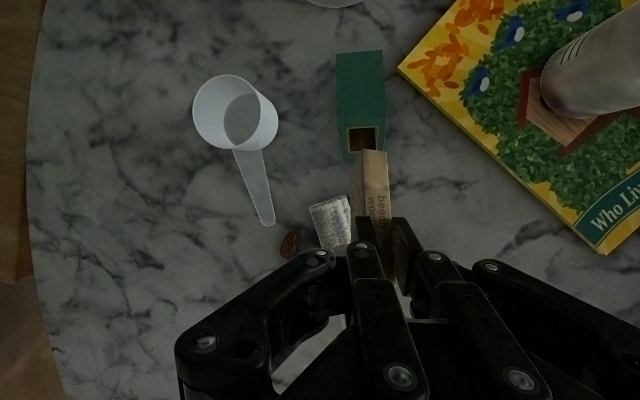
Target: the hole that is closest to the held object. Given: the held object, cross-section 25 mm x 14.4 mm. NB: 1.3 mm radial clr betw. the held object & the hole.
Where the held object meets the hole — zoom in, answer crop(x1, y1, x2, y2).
crop(270, 100, 440, 270)
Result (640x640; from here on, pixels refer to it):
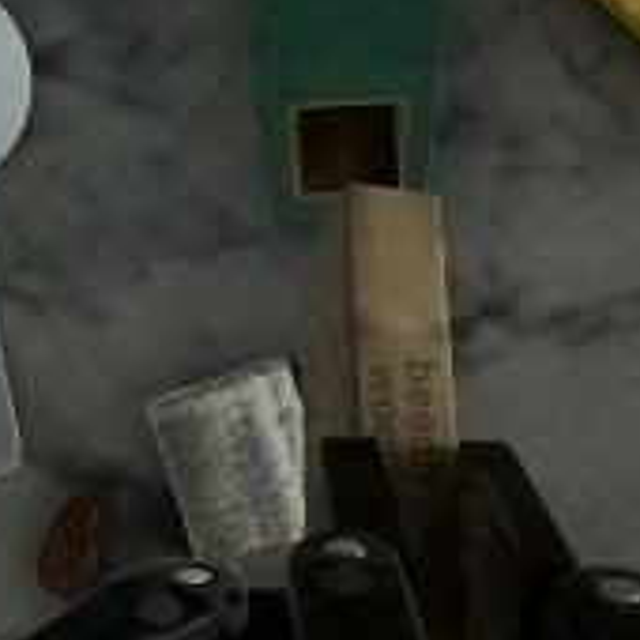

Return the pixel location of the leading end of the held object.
[365, 229]

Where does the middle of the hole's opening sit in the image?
[347, 151]

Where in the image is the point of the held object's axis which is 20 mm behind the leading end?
[371, 345]

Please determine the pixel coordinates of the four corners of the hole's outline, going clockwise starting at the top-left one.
[290, 109], [402, 102], [398, 189], [299, 194]

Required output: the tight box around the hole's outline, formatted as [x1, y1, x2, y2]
[290, 102, 402, 194]

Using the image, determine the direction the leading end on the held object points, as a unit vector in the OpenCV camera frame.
[0.02, -0.91, 0.42]

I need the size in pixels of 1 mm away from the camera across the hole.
3.1

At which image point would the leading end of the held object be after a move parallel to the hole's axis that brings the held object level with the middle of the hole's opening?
[361, 137]

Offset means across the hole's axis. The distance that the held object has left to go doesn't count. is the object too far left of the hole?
no

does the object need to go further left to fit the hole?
yes

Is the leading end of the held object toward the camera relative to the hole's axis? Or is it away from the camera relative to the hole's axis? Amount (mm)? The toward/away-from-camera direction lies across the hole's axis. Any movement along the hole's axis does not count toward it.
Toward, 4.1 mm

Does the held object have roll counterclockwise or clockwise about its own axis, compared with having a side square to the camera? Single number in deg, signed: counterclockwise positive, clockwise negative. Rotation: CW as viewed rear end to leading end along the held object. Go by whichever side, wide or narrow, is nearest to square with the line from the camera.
-20

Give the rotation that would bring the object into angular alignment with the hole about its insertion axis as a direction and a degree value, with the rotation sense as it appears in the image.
anticlockwise 19 deg

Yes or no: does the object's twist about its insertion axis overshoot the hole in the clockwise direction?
Yes

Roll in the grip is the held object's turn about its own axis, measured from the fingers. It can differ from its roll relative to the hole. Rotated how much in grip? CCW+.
-10°

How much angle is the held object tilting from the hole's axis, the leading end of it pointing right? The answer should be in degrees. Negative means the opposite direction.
0

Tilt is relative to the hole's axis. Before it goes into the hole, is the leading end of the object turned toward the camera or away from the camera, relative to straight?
away

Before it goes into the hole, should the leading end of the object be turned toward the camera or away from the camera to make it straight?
toward
